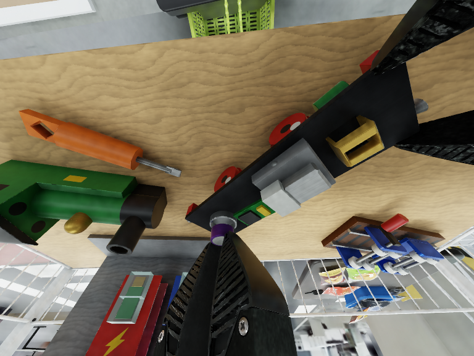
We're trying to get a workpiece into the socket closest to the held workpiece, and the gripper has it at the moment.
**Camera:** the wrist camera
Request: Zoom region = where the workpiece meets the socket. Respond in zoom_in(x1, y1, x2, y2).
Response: zoom_in(190, 170, 290, 270)
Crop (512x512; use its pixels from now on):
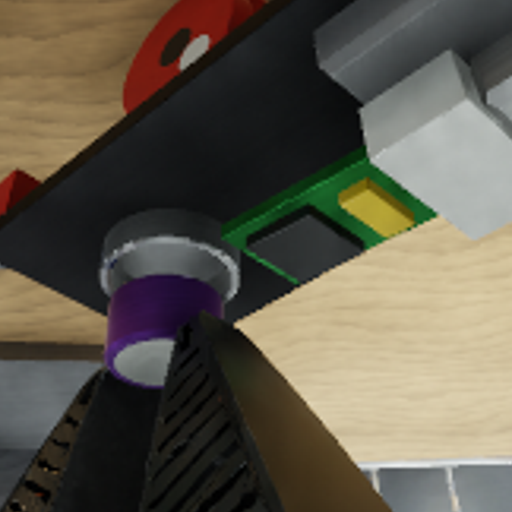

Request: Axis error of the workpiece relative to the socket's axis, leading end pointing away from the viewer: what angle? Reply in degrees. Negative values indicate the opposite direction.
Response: -2
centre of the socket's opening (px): x=169, y=281
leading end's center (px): x=166, y=302
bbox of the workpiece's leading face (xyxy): [110, 271, 222, 330]
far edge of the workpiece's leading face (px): x=164, y=330
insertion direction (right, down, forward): [-0.01, -0.62, 0.78]
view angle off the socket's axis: 57°
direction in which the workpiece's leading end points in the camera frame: [-0.03, -0.65, 0.76]
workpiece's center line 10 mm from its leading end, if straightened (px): x=161, y=362
